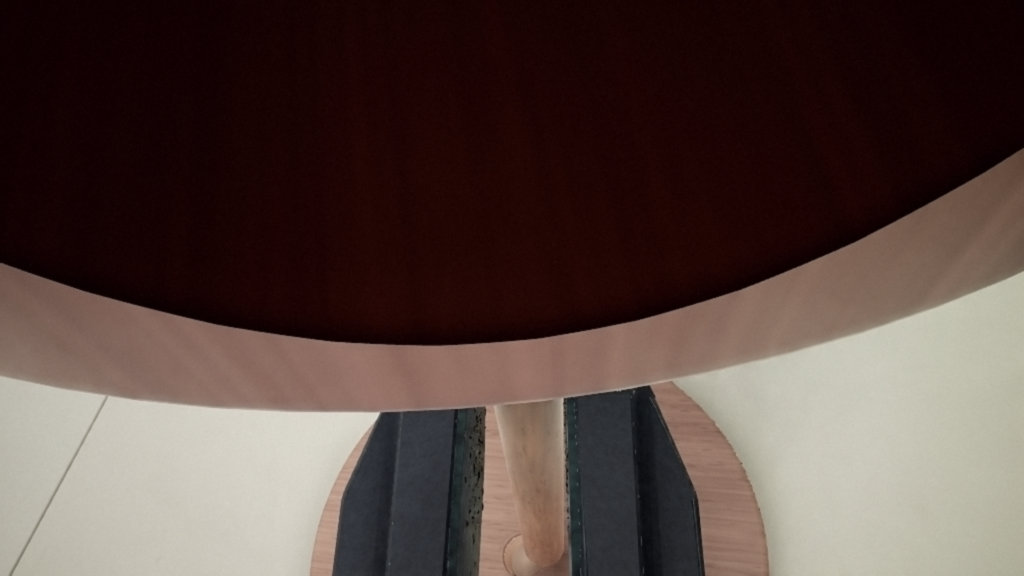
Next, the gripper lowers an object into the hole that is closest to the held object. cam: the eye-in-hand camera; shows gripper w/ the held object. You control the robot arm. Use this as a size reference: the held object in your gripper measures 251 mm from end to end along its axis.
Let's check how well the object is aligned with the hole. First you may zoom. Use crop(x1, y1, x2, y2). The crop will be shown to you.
crop(470, 416, 630, 576)
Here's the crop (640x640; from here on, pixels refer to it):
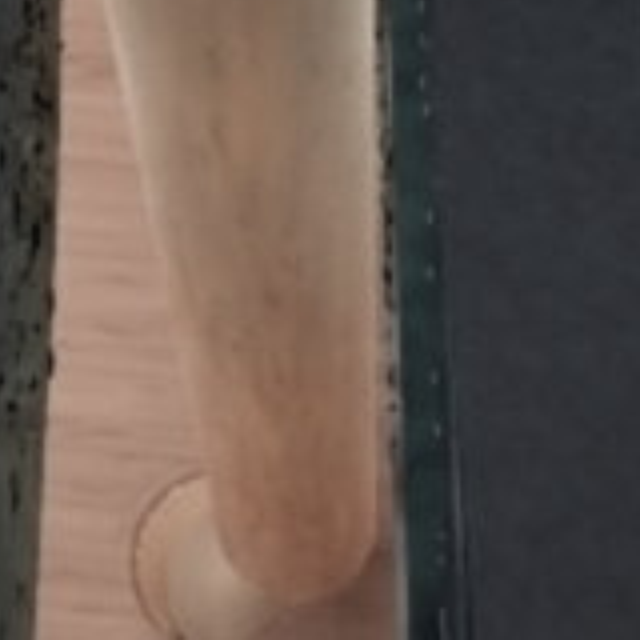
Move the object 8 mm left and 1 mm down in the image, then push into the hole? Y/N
No. Swing the object's back end 12 degrees left, pivoting on its leading end. Then make that move, and guide it straight in.
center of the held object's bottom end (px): x=296, y=521
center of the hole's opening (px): x=212, y=556
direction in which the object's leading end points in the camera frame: [0.06, 0.47, 0.88]
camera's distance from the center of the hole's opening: 27.1 cm
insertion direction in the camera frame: [0.26, 0.47, 0.85]
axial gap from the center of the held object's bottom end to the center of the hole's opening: 6 mm
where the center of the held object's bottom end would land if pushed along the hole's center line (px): x=313, y=536
